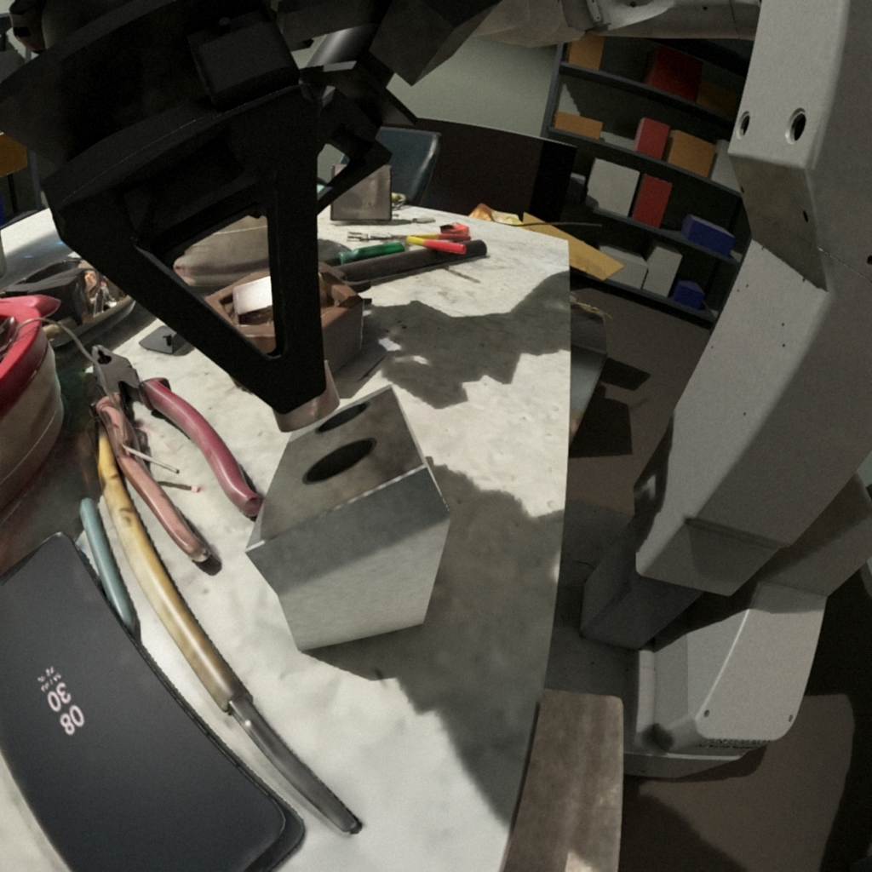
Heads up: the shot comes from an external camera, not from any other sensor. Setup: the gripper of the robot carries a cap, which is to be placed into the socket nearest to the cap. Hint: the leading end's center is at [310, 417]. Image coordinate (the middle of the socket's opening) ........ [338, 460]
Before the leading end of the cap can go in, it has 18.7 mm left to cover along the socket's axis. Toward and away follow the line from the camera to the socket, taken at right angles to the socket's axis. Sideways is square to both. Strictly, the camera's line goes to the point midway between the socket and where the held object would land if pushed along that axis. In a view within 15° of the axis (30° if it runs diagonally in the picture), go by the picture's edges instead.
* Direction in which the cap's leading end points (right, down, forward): [0.33, 0.87, 0.37]
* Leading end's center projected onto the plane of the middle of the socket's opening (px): [339, 469]
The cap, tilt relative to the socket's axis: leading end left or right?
Left
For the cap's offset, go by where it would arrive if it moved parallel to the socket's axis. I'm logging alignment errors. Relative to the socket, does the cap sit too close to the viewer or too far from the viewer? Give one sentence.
It sits too close to the viewer.
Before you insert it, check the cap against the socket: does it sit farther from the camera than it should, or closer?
Closer
